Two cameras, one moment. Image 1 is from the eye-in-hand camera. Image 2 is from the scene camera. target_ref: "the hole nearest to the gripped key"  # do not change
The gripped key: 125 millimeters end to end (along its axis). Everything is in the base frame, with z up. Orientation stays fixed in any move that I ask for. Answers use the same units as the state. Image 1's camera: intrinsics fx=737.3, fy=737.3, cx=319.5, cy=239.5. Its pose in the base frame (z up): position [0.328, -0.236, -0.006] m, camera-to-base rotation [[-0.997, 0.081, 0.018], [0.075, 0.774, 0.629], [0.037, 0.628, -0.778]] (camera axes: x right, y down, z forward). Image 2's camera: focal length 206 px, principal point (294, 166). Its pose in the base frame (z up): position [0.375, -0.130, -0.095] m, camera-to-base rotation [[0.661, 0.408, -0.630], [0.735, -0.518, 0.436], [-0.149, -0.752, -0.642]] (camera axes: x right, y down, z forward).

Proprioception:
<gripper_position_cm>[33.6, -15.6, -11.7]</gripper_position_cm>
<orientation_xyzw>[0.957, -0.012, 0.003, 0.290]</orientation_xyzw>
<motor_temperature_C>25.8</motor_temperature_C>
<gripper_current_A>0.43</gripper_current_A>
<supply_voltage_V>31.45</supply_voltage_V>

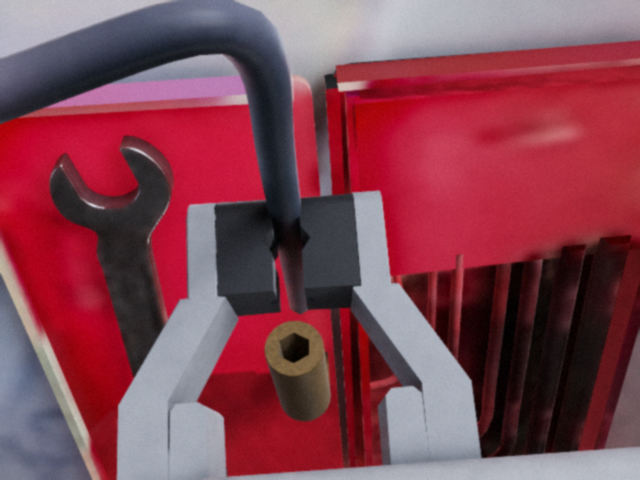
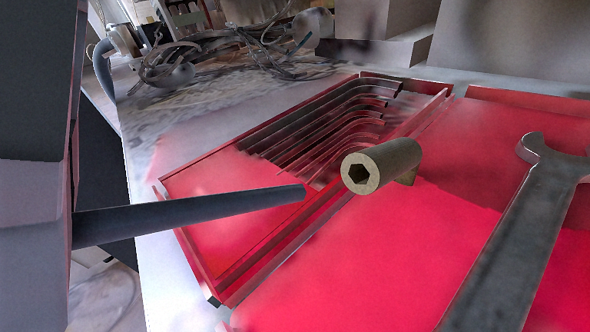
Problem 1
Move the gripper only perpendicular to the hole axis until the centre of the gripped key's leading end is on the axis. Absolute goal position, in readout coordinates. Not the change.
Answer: [34.0, -15.6, -11.6]

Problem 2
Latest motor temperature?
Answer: 25.8 C
